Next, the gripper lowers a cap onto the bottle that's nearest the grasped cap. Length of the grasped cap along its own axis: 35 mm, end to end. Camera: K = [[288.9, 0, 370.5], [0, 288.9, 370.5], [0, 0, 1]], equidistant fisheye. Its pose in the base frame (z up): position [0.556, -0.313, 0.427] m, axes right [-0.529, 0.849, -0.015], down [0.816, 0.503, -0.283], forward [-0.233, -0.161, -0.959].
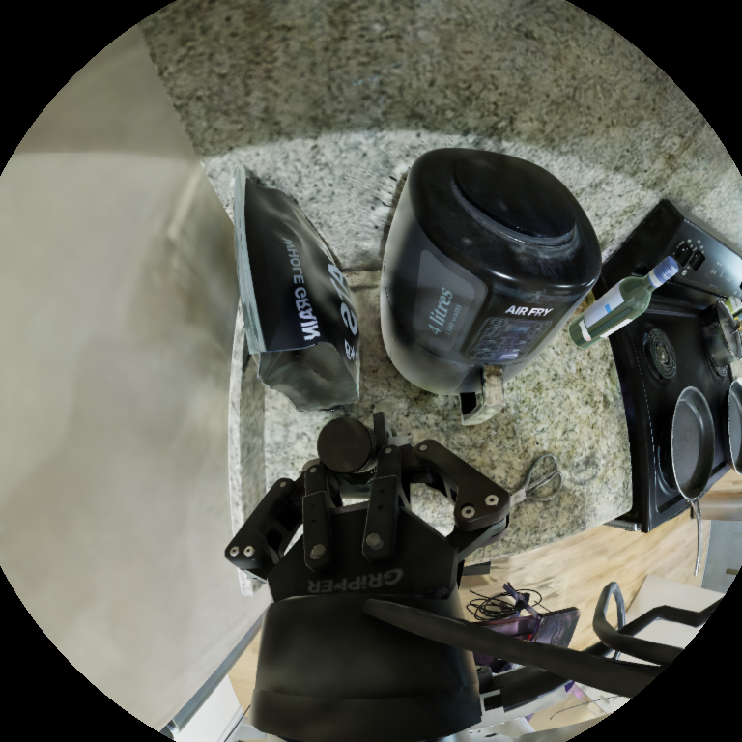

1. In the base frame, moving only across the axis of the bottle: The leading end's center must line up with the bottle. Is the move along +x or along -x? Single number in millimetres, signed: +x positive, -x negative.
12
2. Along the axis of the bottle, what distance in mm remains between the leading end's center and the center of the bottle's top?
Unclear from nearly end-on: probably 8 to 30 mm. A side view would settle it.
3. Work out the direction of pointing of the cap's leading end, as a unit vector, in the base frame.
[-0.07, 0.17, -0.98]
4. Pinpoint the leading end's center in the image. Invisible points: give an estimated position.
(359, 448)
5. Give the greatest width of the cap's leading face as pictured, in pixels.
47 px
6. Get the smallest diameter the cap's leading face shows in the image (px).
46 px
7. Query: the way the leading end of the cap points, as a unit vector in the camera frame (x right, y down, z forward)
[0.19, 0.31, 0.93]
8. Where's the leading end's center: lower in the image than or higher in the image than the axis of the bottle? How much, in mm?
Higher, 13 mm
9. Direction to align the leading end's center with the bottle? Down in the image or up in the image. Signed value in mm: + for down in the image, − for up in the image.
13
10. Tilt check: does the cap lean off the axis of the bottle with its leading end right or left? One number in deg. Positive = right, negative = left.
10
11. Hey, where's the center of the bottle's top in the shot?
(356, 467)
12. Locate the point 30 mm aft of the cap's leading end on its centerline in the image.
(346, 445)
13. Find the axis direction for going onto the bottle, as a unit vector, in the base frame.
[0.00, 0.00, -1.00]
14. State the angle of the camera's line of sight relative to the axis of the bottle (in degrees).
5 deg
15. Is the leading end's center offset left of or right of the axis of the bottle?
Right
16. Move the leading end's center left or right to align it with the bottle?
Left
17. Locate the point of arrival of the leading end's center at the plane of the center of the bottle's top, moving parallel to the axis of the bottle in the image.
(360, 449)
